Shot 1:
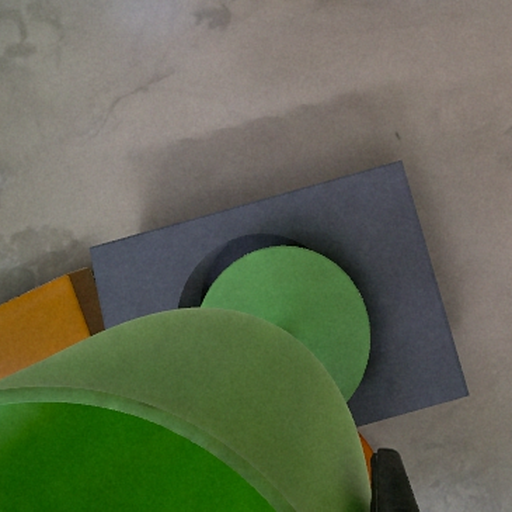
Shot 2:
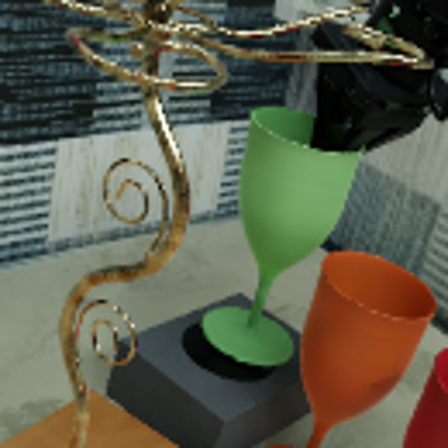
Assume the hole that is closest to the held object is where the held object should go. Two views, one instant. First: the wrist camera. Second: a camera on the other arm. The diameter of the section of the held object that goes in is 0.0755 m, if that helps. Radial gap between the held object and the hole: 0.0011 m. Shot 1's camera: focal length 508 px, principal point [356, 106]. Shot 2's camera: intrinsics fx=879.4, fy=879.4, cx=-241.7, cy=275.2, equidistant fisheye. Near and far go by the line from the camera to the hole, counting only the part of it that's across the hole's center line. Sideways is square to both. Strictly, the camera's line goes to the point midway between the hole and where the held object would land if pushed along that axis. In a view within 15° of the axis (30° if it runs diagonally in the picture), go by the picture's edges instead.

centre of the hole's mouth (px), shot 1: [260, 320]
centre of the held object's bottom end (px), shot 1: [282, 335]
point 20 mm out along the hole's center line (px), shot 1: [249, 334]
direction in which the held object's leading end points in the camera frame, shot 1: [0.03, 0.15, 0.99]
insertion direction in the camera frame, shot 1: [0.03, 0.13, 0.99]
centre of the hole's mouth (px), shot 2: [228, 350]
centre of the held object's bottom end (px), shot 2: [247, 336]
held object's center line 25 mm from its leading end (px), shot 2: [257, 308]
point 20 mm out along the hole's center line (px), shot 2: [236, 328]
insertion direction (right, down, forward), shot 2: [0.00, 0.86, 0.52]
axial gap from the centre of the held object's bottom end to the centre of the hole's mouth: 13 mm
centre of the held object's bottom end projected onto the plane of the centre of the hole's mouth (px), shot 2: [243, 350]
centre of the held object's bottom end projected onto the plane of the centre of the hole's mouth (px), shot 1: [287, 327]
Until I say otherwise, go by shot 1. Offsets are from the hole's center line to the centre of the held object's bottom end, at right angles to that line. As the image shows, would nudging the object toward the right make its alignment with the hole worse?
Yes
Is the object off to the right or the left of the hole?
It's off to the right.
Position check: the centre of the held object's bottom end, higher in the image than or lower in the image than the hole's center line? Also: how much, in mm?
3 mm lower
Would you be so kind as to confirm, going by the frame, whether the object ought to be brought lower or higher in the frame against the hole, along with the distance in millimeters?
Higher, 3 mm
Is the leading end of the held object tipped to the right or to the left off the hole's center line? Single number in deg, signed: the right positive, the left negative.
-0.2
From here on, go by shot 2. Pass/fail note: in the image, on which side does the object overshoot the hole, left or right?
Right
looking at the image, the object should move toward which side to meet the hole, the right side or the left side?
the left side
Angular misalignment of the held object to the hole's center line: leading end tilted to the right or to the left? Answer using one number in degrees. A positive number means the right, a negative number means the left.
0.4
